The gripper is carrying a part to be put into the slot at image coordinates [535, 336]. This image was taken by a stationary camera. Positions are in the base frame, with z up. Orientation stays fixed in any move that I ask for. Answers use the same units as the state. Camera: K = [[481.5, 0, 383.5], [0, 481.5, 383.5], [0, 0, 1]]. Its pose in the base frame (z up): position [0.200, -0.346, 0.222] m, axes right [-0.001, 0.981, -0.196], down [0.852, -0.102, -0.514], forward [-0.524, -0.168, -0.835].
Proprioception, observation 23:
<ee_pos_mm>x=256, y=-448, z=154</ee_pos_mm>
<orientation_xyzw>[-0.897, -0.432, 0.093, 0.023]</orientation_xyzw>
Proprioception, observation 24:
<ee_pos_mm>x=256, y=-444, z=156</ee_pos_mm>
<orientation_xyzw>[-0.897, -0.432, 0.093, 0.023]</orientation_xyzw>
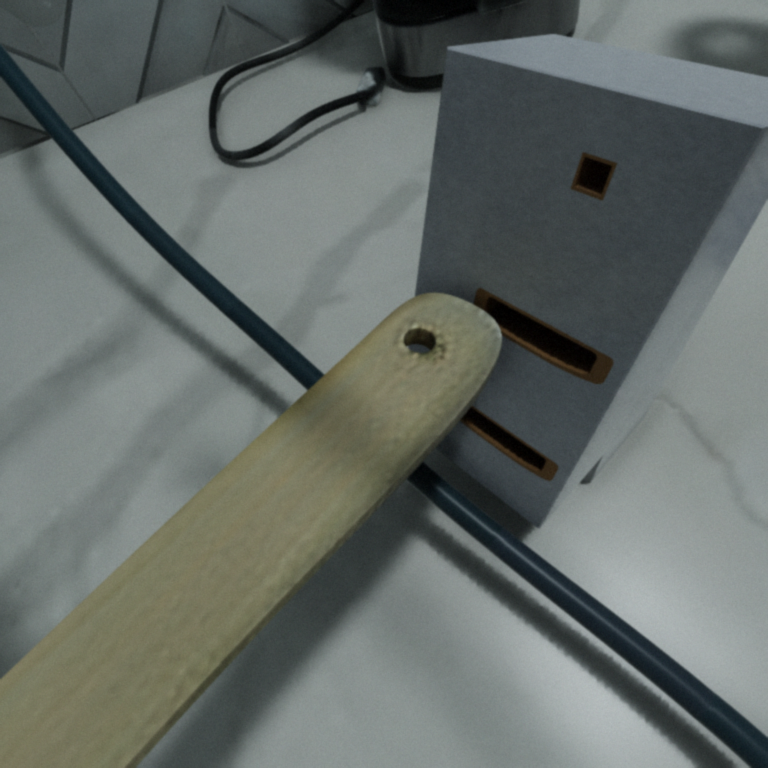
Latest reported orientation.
[-0.897, -0.432, 0.093, 0.023]
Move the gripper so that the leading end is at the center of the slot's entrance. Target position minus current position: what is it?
x=10, y=13, z=0
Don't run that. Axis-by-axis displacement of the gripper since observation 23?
x=0, y=4, z=2
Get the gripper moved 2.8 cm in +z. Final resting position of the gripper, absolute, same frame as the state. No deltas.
x=256, y=-444, z=184
